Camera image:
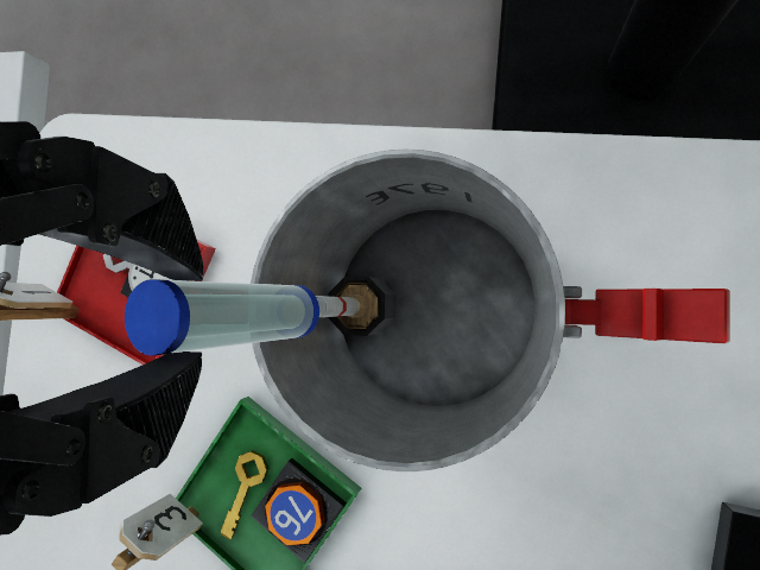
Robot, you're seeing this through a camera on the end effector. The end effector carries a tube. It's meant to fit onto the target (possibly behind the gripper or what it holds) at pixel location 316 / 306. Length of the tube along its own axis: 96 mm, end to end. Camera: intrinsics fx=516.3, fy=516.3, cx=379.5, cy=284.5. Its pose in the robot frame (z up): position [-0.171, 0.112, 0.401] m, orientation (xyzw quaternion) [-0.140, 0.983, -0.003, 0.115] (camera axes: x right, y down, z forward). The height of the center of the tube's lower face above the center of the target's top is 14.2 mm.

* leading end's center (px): (297, 311)
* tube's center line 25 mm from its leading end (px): (268, 312)
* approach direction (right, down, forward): [0.23, 0.04, 0.97]
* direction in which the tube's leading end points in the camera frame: [0.41, 0.02, 0.91]
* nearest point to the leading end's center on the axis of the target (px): (307, 306)
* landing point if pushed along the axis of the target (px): (306, 311)

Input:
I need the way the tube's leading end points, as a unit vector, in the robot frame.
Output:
[-0.19, -0.07, -0.98]

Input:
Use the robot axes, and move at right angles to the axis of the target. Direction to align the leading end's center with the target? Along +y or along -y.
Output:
-y

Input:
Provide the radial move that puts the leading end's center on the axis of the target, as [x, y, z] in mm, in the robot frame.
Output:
[-4.9, -4.0, 0.0]

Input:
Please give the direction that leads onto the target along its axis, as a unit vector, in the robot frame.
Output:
[0.00, 0.00, -1.00]

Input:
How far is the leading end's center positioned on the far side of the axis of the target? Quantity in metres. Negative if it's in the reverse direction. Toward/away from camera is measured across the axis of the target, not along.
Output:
0.006

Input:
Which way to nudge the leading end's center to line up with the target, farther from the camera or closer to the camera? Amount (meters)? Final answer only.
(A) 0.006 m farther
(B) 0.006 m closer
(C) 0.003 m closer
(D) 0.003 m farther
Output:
B

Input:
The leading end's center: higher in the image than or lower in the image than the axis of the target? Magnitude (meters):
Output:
0.002 m lower

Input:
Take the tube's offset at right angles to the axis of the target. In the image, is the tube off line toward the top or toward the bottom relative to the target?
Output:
Toward the bottom

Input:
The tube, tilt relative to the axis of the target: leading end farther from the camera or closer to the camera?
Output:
closer

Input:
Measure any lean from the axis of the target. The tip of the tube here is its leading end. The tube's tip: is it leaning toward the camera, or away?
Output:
toward
